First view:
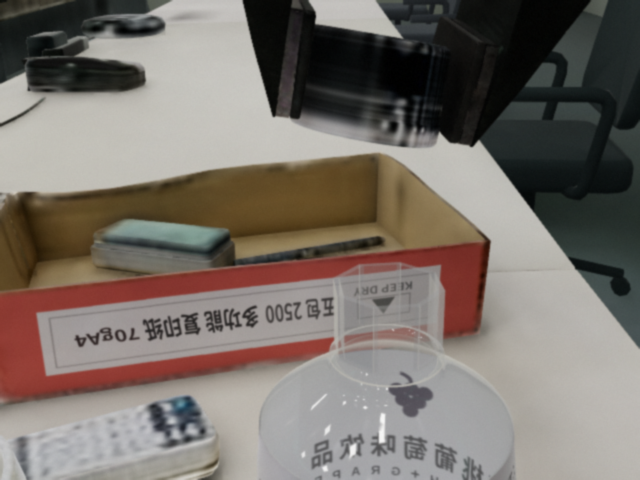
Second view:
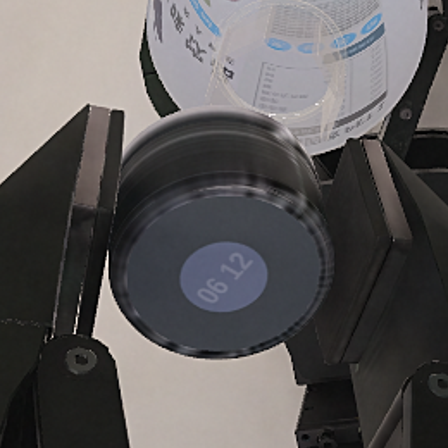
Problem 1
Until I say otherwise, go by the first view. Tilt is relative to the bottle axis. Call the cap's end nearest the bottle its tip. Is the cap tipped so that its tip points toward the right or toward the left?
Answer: Its tip points toward the left.
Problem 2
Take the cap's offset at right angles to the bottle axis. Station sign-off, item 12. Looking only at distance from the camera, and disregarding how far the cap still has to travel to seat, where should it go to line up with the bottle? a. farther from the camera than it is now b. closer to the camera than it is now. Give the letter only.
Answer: a
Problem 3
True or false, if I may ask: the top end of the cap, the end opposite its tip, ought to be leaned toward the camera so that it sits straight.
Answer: True
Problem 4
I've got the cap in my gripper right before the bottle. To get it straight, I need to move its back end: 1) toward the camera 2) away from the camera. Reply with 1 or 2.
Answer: 1
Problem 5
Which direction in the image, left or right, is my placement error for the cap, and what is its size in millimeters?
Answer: Left, 5.9 mm
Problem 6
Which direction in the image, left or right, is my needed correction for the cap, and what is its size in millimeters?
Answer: Right, 5.9 mm
